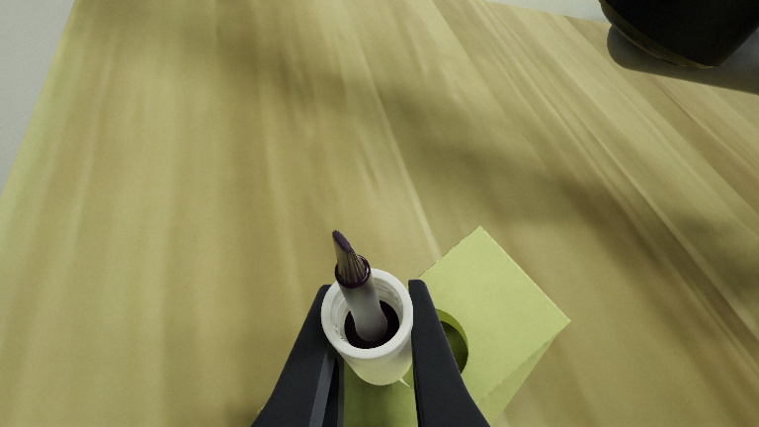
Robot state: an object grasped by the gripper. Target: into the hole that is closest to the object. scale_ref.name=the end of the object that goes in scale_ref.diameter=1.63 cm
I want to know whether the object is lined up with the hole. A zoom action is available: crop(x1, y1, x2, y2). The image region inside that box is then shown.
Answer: crop(230, 167, 490, 427)
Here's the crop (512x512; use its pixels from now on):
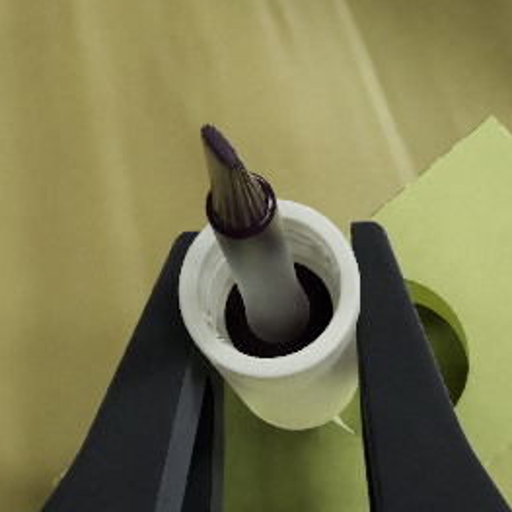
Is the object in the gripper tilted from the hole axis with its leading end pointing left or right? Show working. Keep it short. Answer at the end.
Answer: Leading end at [297, 364]
50 mm back along its center line: [258, 258]
If it were straight, that would be at [218, 304]
The difference has a component of 39.5 px right
At about 11.58 px/mm, that's 39.5 / 11.58 = 3.4 mm
Its tail end leans asin(3.4 / 50) = 4° that way, so its leading end points left
Answer: left
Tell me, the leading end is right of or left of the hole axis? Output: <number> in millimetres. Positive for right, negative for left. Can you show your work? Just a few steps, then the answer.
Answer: Leading end at [297, 364], hole at [387, 357]
Gap along the axis ≈ 2.8 mm
Pushed straight in, it lands at [300, 367]
Its miss has a component of 87.2 px left
Scale that way ≈ 7.9 px/mm
Offset = 87.2 / 7.9 = 11.0 mm
Answer: -11.0
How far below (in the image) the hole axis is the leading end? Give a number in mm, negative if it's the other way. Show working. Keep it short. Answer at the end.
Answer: Leading end at [297, 364], hole at [387, 357]
Gap along the axis ≈ 2.8 mm
Pushed straight in, it lands at [300, 367]
Its miss has a component of 8.3 px down in the image
Scale that way ≈ 8.1 px/mm
Offset = 8.3 / 8.1 = 1.0 mm
Answer: 1.0
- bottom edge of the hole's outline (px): [389, 441]
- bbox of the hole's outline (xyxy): [307, 277, 469, 441]
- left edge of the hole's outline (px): [307, 358]
